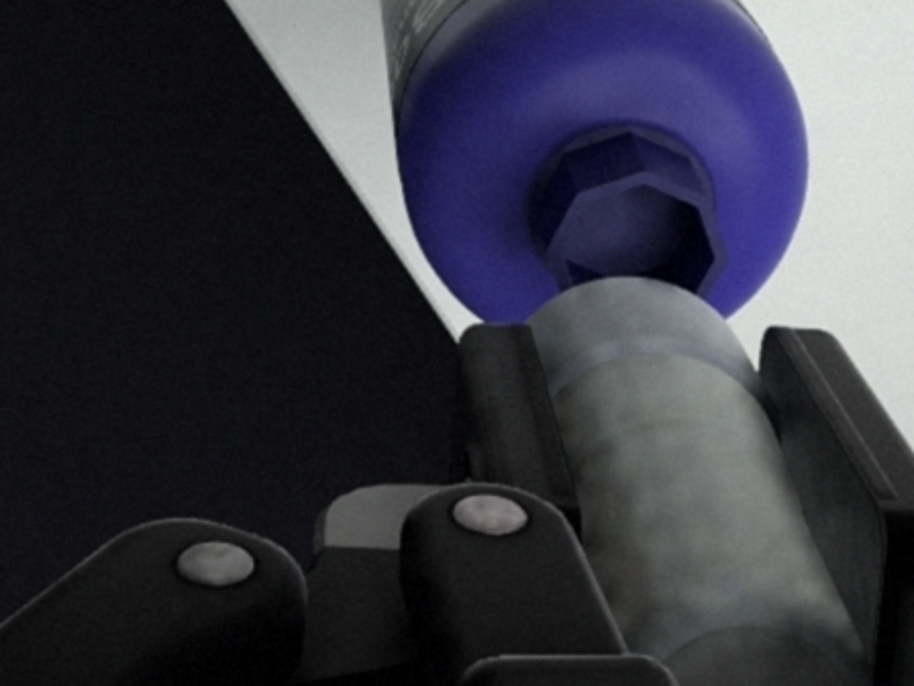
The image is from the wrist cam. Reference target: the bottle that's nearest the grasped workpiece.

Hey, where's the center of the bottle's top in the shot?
(637, 254)
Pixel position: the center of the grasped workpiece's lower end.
(622, 398)
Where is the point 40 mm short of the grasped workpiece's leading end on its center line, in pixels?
(709, 633)
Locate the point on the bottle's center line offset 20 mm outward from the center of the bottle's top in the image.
(672, 347)
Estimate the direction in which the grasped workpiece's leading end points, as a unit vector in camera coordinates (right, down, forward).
[0.00, -0.16, 0.99]
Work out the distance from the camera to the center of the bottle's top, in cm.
20.2 cm
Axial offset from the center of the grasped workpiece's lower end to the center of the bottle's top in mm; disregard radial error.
23.9 mm
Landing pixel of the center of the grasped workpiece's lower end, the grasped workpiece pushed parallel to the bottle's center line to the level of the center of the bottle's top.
(586, 282)
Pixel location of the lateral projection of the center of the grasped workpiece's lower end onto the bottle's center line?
(680, 367)
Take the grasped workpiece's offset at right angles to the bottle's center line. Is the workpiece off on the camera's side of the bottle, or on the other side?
the other side
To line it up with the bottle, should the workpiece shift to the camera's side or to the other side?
the camera's side
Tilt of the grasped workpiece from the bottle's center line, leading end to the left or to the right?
Left
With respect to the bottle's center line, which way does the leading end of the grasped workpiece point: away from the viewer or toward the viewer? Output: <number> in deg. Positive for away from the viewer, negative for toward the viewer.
6
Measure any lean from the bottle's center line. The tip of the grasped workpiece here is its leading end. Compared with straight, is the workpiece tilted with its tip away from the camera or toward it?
It's tilted with its tip away from the camera.
